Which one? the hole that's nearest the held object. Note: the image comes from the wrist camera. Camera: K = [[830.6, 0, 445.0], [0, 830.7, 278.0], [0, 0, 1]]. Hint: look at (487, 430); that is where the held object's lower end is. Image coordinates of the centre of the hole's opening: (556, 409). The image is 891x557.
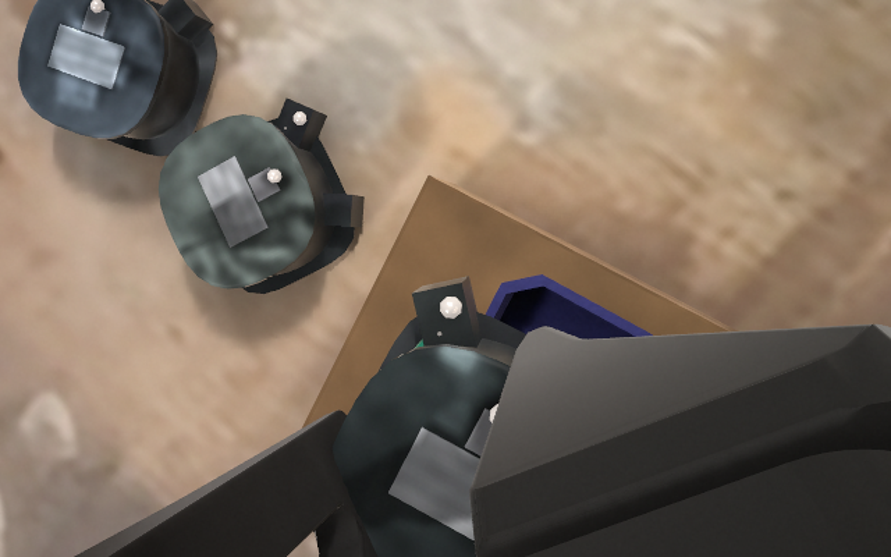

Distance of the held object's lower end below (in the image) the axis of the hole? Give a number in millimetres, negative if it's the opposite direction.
-4.0

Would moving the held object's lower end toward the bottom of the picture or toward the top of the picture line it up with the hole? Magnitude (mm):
down, 4.0 mm

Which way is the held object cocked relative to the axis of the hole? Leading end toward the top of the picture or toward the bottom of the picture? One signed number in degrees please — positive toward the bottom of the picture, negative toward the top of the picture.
-4

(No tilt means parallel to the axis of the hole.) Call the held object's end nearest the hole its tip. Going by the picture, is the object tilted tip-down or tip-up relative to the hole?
tip-up

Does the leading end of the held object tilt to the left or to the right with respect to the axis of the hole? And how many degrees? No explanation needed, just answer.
left, 4 degrees

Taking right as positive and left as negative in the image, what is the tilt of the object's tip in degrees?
-4°

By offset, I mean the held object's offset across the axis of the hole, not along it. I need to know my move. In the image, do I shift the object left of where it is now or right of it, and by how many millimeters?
Right of it, 7.1 mm

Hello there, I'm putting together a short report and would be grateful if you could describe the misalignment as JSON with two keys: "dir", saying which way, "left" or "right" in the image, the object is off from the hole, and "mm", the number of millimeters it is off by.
{"dir": "left", "mm": 7.1}
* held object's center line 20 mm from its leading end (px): (472, 477)
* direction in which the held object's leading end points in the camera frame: [0.15, -0.11, 0.98]

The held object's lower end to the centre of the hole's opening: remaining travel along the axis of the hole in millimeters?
Can't tell exactly when looking along the axis: roughly 34 to 51 mm. A side view would settle it.
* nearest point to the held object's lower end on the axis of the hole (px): (536, 459)
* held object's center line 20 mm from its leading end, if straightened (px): (461, 466)
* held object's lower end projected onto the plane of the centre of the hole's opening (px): (519, 387)
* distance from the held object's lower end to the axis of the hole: 8.2 mm
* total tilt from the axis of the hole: 5 degrees
